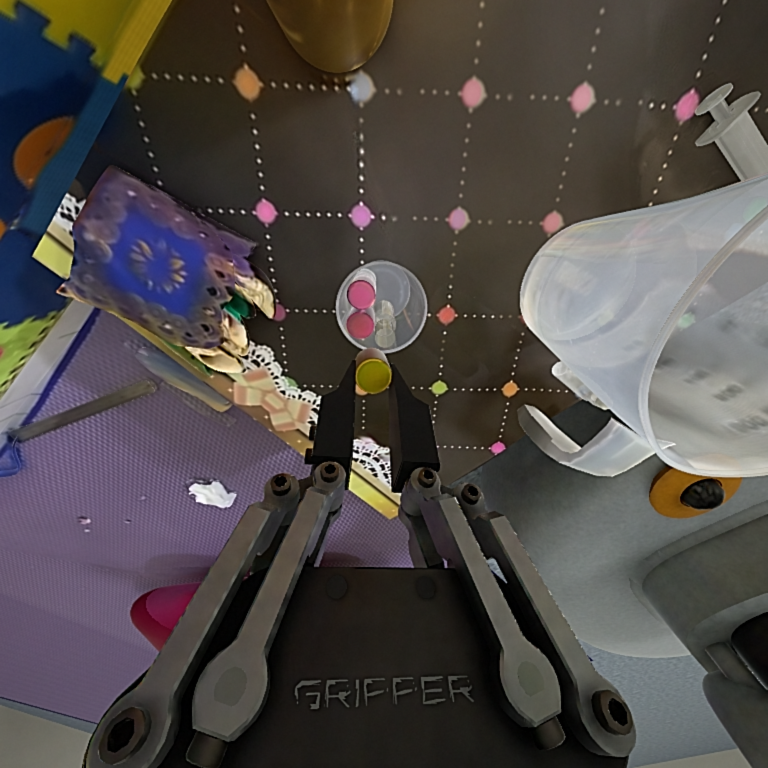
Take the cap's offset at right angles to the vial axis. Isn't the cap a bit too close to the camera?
No

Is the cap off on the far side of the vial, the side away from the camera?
Yes

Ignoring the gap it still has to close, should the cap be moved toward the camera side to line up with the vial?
Yes

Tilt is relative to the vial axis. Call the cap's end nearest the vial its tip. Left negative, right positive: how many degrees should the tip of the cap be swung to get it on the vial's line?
4°

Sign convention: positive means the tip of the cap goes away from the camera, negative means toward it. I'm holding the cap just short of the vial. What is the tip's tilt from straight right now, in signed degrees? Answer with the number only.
9

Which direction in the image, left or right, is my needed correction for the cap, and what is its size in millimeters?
Right, 7.8 mm

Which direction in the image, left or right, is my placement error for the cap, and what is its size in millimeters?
Left, 7.8 mm

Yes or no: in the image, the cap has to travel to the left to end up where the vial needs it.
No
